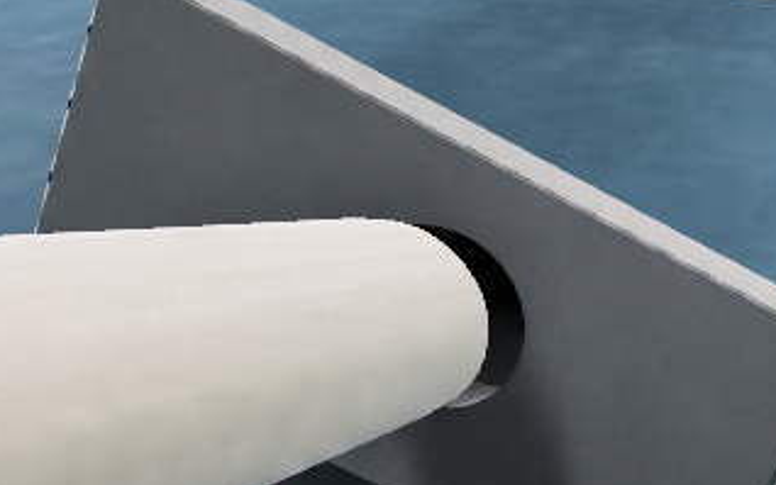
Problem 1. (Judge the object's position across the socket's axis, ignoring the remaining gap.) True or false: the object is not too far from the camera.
True

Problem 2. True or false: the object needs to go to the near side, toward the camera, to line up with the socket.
False

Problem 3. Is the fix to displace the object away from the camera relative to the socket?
Yes

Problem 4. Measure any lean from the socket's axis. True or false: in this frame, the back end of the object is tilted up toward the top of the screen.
False

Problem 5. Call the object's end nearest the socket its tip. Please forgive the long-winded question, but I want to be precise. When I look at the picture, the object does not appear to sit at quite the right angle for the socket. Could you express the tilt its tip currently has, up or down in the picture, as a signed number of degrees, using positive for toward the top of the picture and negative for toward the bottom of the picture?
+1.7°

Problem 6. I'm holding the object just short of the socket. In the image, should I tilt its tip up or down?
Down
